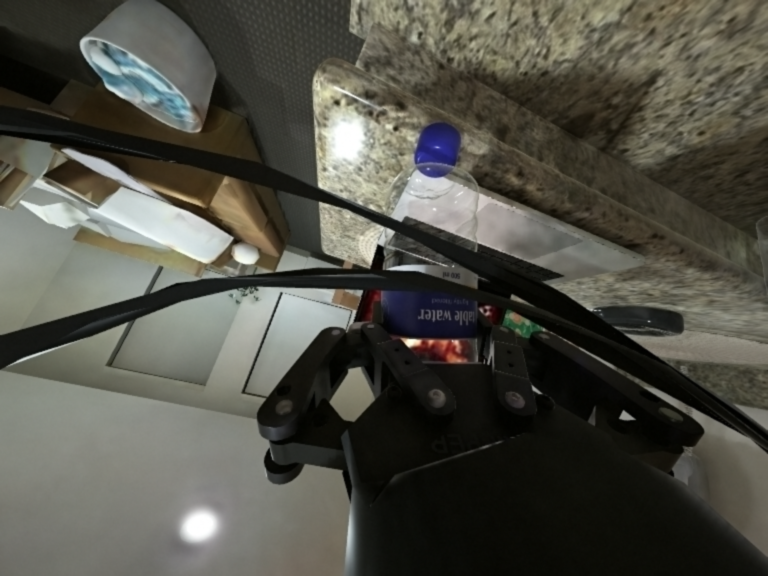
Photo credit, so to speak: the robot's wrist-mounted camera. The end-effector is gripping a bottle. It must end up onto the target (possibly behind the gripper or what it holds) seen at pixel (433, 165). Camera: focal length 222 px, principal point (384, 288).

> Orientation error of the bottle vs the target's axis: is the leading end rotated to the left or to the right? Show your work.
Leading end at (429, 184)
50 mm back along its center line: (427, 251)
If it were straight, that would be at (413, 245)
The difference has a component of 15.5 px to the right
At about 1.44 px/mm, that's 15.5 / 1.44 = 10.8 mm
Its tail end leans asin(10.8 / 50) = 12° that way, so its leading end points to the left
Answer: left

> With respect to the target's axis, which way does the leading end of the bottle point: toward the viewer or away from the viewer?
toward

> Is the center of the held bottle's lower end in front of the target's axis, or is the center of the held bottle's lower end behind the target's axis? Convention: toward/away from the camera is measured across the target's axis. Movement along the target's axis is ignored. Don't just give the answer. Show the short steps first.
Leading end at (429, 184), target at (433, 165)
Gap along the axis ≈ 11.8 mm
Pushed straight on, it lands at (432, 170)
Its miss has a component of 5.9 px away from the viewer
Scale that way ≈ 1.08 px/mm
Offset = 5.9 / 1.08 = 5.5 mm
Answer: behind

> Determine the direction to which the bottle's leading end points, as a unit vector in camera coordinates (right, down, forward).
[0.04, -1.00, 0.08]
